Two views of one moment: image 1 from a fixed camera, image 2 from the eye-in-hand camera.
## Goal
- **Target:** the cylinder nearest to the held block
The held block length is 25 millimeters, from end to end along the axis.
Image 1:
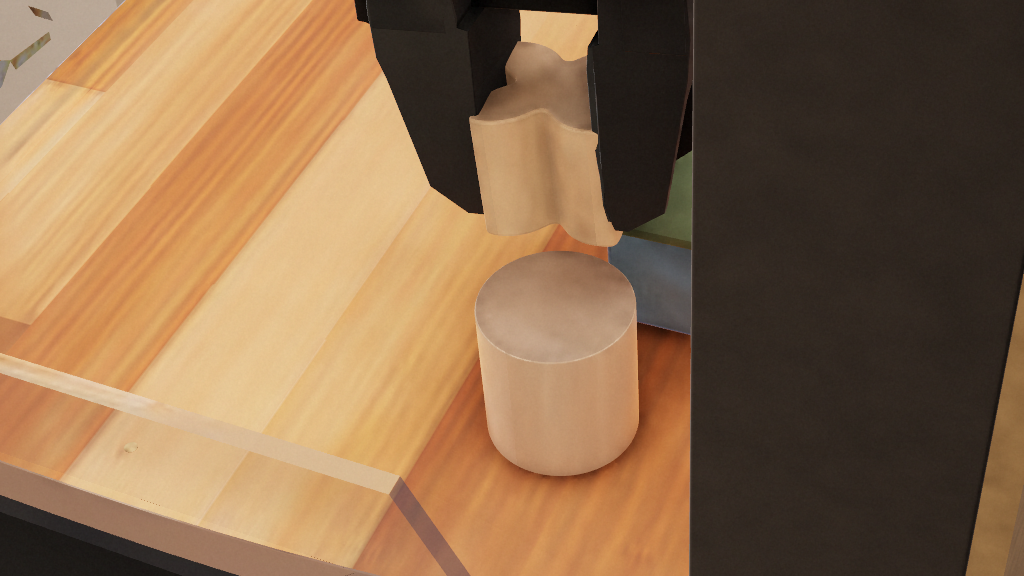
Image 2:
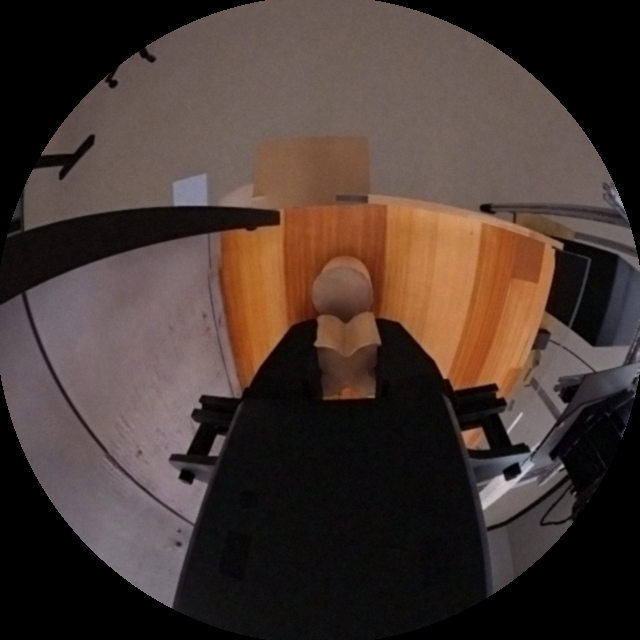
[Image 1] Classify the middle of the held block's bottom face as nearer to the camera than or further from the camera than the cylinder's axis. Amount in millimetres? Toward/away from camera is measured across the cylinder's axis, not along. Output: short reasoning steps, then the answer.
Image 1: leading end at [569, 200], cylinder at [554, 303]
Image 2: leading end at [346, 337], cylinder at [342, 295]
Let g be the gap along the axis, d the offset away from image 1's camera, and s the offset to the right in image 1
s ≈ 3.7 mm
In image 1 it looks 18.5 mm out along the axis: 0.72 g + 0.69 d - 0.01 s = 18.5
In image 2 it looks 5.7 mm across the axis (right is positive): 0.55 d - 0.84 s = 5.7
Solving: g = 10.4 mm, d = 16.0 mm
So: Further, 16.0 mm
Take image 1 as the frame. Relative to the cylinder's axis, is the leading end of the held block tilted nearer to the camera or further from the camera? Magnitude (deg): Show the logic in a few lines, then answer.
If it were straight, the held block would be seen about 50° from end-on
It's seen about 52° from end-on
Its rear end leans 52 - 50 = 2° further from the camera, so its leading end points nearer to the camera
So: Nearer, 2°
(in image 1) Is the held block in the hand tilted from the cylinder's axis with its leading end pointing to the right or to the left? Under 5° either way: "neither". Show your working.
Leading end at [569, 200]
20 mm back along its center line: [558, 109]
If it were straight, that would be at [564, 111]
The difference has a component of 5.4 px to the left
At about 5.8 px/mm, that's 5.4 / 5.8 = 0.9 mm
Its rear end leans asin(0.9 / 20) = 3° that way, so its leading end points to the right
So: neither
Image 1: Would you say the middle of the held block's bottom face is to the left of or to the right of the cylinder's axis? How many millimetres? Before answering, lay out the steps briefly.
Leading end at [569, 200], cylinder at [554, 303]
Gap along the axis ≈ 10.2 mm
Pushed straight on, it lands at [571, 242]
Its miss has a component of 20.4 px to the right
Scale that way ≈ 5.52 px/mm
Offset = 20.4 / 5.52 = 3.7 mm
So: Right, 3.7 mm
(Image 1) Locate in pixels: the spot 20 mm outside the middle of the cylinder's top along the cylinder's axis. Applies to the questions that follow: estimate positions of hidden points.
[549, 219]
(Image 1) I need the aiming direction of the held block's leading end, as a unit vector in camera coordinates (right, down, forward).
[0.11, 0.75, 0.65]
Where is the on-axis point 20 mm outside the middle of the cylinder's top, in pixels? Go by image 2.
[338, 312]
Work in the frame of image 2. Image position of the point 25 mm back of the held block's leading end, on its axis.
[347, 373]
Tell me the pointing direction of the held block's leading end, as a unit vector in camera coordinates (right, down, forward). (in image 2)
[0.09, -0.44, 0.89]
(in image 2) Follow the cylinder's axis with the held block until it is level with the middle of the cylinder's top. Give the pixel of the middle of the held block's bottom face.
[347, 327]
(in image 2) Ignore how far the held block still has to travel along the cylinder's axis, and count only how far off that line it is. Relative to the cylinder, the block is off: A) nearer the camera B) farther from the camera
B
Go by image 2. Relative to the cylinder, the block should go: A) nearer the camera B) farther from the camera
A
